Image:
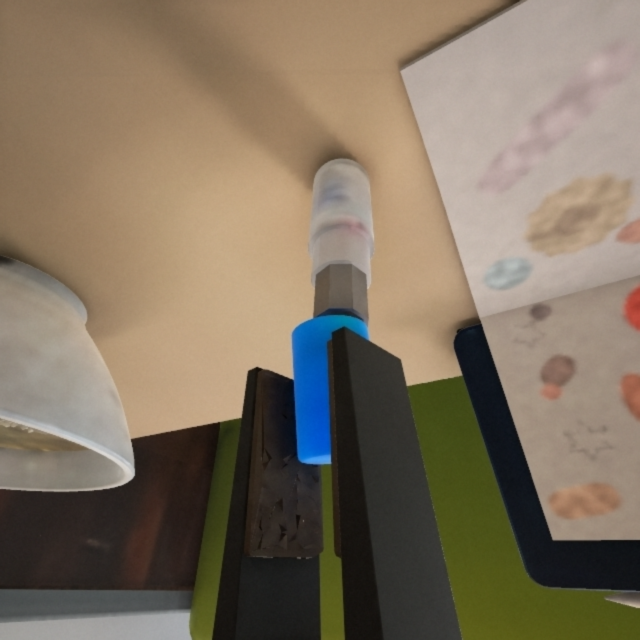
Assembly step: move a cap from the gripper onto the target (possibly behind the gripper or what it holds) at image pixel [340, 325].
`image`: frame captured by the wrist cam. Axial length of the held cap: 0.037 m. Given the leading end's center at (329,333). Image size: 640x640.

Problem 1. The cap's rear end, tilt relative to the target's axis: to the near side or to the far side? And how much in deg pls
Far side, 9°
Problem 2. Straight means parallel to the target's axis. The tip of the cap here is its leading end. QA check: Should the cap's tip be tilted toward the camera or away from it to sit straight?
The tip should be tilted 9° away from the camera.
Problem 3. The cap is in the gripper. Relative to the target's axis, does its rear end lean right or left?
Right
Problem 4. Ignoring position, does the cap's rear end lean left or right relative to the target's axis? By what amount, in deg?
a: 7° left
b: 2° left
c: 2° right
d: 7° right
d
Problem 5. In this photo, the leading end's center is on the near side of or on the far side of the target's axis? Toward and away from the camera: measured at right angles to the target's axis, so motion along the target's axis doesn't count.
Near side
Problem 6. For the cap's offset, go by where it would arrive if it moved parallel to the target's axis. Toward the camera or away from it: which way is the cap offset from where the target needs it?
Toward
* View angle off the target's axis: 54°
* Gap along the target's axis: 4.2 mm
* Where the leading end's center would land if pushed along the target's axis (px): (329,322)
